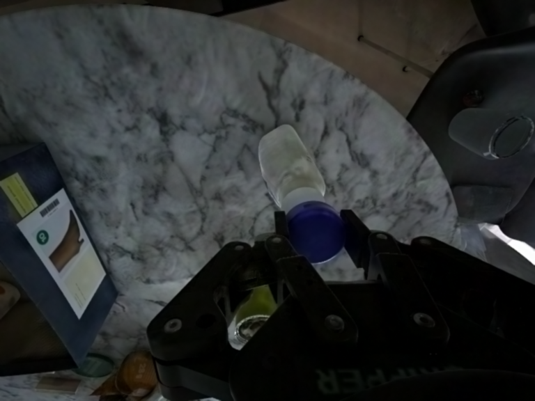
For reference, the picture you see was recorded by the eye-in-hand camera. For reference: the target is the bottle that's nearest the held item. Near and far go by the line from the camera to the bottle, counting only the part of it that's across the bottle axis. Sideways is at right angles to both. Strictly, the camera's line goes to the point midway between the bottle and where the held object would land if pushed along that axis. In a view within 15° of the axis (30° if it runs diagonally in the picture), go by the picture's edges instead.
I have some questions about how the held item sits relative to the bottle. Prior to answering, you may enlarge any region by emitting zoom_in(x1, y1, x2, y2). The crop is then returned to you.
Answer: zoom_in(230, 190, 360, 320)
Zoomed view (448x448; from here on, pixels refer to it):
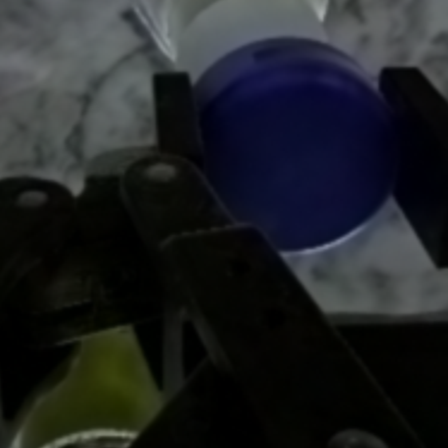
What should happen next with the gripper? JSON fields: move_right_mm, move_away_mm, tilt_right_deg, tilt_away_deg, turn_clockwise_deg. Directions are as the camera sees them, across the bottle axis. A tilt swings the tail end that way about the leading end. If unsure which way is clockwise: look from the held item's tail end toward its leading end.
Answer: {"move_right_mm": -0.3, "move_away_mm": 5.6, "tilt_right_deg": 0, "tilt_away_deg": 10, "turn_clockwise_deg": 0}
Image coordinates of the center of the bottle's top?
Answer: (252, 56)
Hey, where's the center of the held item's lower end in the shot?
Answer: (279, 126)
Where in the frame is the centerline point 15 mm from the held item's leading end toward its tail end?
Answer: (293, 164)
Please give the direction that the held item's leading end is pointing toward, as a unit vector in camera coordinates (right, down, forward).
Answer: [-0.01, -0.37, 0.93]
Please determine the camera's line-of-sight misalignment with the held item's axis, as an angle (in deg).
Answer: 29.2°
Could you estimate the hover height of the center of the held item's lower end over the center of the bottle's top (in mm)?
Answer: 35 mm
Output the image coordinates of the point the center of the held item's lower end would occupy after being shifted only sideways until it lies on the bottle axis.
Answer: (285, 147)
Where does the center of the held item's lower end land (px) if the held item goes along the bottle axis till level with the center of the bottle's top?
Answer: (246, 38)
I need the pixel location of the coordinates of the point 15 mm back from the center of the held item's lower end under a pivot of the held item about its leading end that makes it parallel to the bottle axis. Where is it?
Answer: (297, 175)
